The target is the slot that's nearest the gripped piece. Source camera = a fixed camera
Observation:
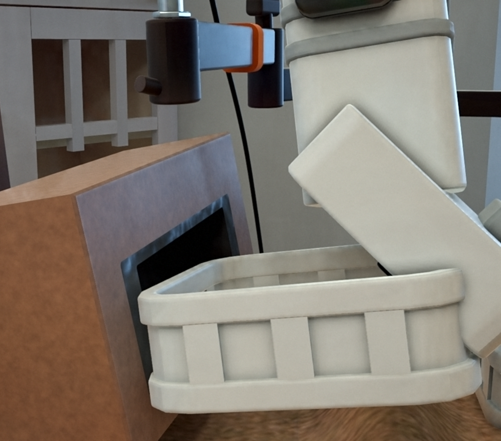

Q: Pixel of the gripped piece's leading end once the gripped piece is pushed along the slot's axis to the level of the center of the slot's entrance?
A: [164, 326]

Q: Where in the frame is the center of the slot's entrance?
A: [195, 277]

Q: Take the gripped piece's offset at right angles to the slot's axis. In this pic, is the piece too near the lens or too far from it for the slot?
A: Too near

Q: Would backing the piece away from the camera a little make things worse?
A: No

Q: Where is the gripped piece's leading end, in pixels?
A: [178, 324]

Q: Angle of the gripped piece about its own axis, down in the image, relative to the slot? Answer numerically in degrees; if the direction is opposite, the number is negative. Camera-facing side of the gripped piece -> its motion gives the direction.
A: -7

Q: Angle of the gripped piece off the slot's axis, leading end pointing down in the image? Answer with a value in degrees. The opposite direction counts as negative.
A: -2

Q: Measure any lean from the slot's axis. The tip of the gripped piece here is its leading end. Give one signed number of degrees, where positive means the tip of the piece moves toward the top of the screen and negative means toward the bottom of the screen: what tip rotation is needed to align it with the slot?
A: -2

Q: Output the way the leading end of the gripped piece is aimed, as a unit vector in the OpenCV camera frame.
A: [-0.95, 0.11, 0.28]

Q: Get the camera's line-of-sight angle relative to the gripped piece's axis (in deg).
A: 71°

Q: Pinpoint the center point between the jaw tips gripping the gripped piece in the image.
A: [359, 26]

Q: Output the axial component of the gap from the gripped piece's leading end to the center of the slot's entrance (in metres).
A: 0.004 m

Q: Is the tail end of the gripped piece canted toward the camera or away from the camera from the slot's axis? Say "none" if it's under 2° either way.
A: Away
